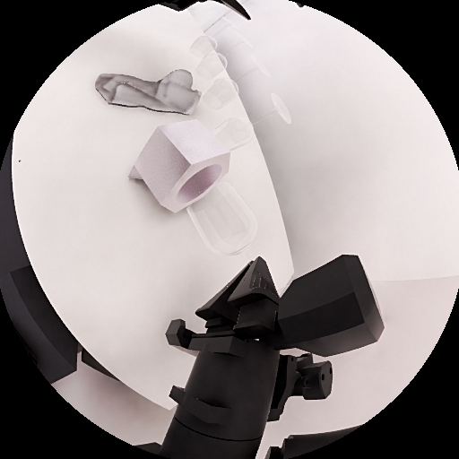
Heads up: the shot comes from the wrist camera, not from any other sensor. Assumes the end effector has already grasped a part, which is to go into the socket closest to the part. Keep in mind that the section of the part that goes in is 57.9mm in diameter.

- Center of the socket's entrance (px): [199, 185]
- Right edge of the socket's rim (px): [221, 167]
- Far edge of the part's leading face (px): [213, 203]
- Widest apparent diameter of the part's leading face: 51 px
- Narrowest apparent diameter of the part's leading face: 18 px
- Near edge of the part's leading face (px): [202, 189]
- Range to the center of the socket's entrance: 17.1 cm
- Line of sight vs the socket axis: 70°
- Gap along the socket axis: 14.5 mm
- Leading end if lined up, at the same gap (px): [208, 195]
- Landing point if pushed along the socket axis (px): [200, 187]

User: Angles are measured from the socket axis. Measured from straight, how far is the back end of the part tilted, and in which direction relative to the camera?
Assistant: 6°, toward the camera

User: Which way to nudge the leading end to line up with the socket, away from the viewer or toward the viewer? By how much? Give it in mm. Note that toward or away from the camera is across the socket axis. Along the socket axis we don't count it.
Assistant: Hard to tell from this view: probably between 15.0 mm toward and 2.0 mm toward. I'd look again from closer, or from another side.

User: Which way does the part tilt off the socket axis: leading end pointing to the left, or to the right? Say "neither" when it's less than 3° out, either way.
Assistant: Right

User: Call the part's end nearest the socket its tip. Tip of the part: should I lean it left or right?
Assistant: Left.
